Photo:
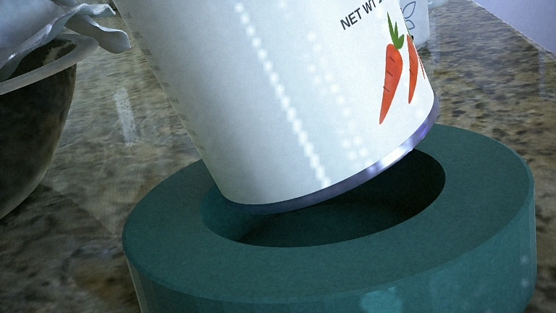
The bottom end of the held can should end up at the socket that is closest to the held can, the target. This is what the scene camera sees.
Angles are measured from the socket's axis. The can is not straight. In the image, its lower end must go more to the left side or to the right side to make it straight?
left
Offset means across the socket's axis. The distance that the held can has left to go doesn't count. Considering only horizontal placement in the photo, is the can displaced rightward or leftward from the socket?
It's displaced rightward.
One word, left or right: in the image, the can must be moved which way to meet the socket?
left
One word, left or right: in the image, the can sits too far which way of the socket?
right
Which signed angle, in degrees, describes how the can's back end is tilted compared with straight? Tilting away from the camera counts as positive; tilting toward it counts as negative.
-3°
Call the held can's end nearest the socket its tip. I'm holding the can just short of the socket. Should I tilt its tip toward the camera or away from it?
Toward the camera.
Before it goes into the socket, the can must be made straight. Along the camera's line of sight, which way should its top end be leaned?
Away from the camera
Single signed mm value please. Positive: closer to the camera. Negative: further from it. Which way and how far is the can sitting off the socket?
-7.8
